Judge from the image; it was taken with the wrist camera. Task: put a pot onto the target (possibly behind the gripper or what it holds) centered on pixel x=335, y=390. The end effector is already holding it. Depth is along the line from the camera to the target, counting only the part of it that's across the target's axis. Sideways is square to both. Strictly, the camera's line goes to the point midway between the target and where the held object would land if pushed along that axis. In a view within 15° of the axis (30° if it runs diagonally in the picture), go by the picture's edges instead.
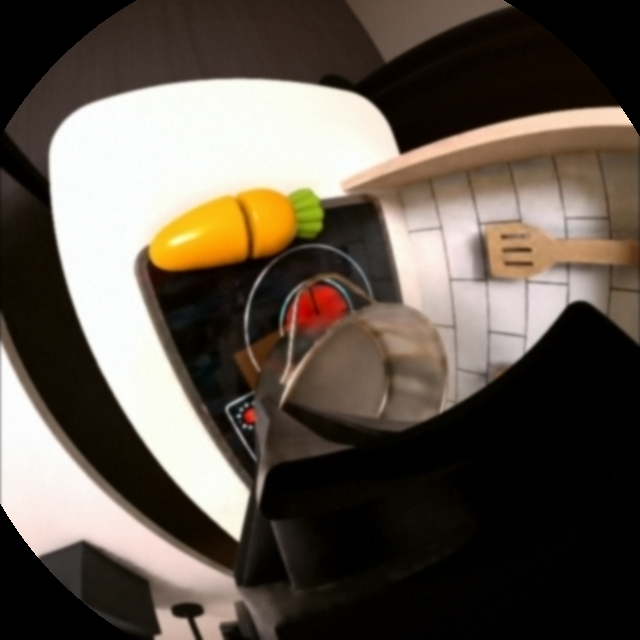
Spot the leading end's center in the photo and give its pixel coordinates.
(330, 392)
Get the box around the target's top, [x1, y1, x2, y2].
[141, 201, 415, 533]
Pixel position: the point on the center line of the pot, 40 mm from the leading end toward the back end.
(369, 412)
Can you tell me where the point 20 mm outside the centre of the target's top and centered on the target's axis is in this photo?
(351, 398)
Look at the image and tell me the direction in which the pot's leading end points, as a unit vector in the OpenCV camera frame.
[-0.50, -0.06, 0.86]
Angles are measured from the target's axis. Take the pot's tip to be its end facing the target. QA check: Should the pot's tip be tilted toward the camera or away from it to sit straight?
The tip should be tilted 5° toward the camera.
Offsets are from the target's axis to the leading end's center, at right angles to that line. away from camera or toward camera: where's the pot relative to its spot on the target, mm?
toward camera, 19.6 mm
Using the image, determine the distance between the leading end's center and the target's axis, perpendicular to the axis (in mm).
19.8 mm
